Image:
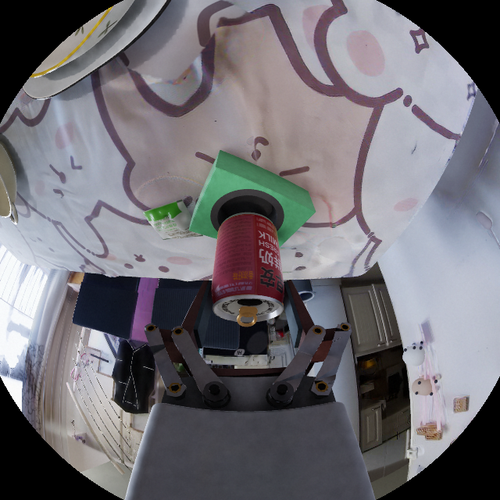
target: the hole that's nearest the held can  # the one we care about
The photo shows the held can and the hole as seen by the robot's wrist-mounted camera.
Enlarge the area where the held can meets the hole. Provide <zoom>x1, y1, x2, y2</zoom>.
<zoom>110, 130, 340, 360</zoom>
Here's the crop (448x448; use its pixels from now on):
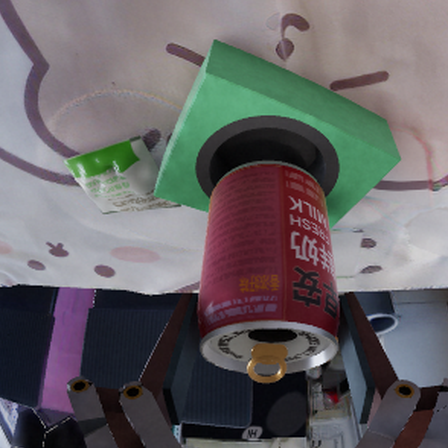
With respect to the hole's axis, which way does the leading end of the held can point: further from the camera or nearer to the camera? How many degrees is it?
2° further
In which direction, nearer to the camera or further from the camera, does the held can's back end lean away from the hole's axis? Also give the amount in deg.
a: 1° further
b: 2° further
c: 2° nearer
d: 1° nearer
c
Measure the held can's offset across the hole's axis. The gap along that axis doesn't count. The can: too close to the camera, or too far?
Too far
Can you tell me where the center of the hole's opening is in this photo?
(267, 174)
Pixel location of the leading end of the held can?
(267, 202)
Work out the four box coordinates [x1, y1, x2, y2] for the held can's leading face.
[212, 160, 322, 236]
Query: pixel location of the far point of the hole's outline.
(267, 211)
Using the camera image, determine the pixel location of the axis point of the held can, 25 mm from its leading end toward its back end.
(268, 237)
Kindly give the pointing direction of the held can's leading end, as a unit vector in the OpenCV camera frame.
[-0.01, -0.78, 0.62]
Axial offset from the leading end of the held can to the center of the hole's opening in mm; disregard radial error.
12.6 mm
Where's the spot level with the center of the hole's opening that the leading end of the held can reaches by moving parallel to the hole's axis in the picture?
(267, 186)
